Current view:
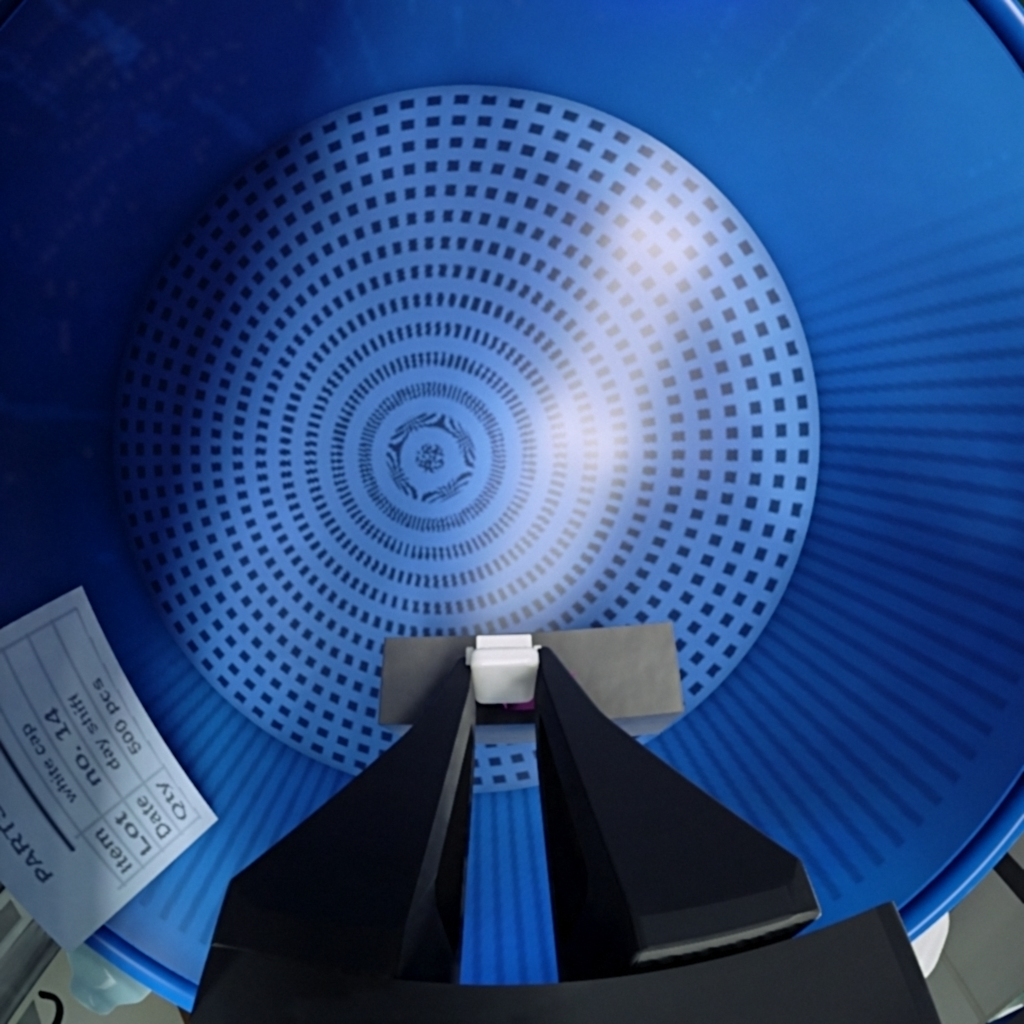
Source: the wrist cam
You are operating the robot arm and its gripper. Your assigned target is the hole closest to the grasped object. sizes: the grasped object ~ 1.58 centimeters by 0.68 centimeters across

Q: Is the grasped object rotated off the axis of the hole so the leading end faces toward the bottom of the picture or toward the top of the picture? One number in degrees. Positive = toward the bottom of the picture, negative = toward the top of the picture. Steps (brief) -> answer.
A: Leading end at (503, 691)
20 mm back along its center line: (504, 656)
If it were straight, that would be at (492, 669)
The difference has a component of 13.0 px toward the top of the picture
At about 4.64 px/mm, that's 13.0 / 4.64 = 2.8 mm
Its back end leans asin(2.8 / 20) = 8° that way, so its leading end points toward the bottom of the picture
=> 8
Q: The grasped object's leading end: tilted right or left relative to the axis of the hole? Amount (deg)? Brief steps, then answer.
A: Leading end at (503, 691)
20 mm back along its center line: (504, 656)
If it were straight, that would be at (492, 669)
The difference has a component of 11.6 px right
At about 4.87 px/mm, that's 11.6 / 4.87 = 2.4 mm
Its back end leans asin(2.4 / 20) = 7° that way, so its leading end points left
=> Left, 7°
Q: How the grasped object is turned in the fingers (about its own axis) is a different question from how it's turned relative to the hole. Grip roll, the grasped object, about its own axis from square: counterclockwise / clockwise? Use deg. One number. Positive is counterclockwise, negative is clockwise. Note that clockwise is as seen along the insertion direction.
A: 1
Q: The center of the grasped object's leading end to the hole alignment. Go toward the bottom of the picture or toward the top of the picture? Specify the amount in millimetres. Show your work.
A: Leading end at (503, 691), hole at (534, 693)
Gap along the axis ≈ 4.9 mm
Pushed straight in, it lands at (506, 695)
Its miss has a component of 1.2 px toward the bottom of the picture
Scale that way ≈ 3.86 px/mm
Offset = 1.2 / 3.86 = 0.3 mm
=> Up, 0.3 mm
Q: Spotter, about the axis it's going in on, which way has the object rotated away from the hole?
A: Counterclockwise
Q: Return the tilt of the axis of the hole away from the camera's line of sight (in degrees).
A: 13°
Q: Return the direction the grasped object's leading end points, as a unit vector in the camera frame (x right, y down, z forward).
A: [-0.02, 0.66, 0.75]
